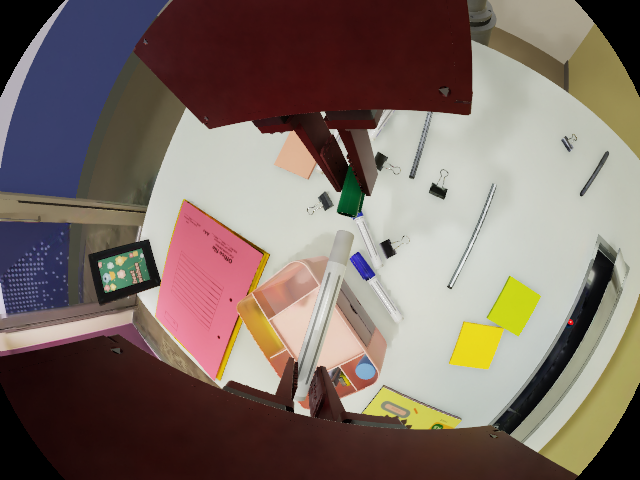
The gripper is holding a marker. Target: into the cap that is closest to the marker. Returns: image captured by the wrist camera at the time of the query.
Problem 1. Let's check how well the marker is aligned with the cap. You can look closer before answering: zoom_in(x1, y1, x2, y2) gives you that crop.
zoom_in(310, 200, 420, 310)
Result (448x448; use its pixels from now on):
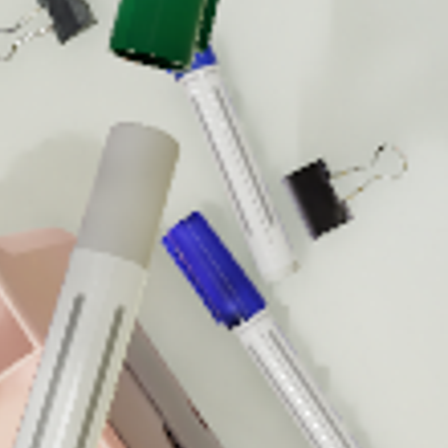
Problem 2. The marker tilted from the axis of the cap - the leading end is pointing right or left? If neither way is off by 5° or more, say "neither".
neither
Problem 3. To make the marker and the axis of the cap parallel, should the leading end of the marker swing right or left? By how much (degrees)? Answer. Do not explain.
2° left
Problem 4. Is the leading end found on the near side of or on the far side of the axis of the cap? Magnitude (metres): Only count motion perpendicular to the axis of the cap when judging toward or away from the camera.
Can't tell exactly from this view: somewhere between 0.0230 m to the near side and 0.0020 m to the near side. I'd look again from closer, or from another side.
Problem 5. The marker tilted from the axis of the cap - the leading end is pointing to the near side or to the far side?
far side
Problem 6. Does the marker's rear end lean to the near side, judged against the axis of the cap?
yes
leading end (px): x=145, y=136
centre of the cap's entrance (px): x=148, y=60
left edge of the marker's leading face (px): x=109, y=126
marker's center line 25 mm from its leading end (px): x=108, y=268
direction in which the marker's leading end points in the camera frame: [0.29, -0.92, 0.28]
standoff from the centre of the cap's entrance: 0.0143 m
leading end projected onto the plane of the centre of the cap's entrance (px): x=164, y=59
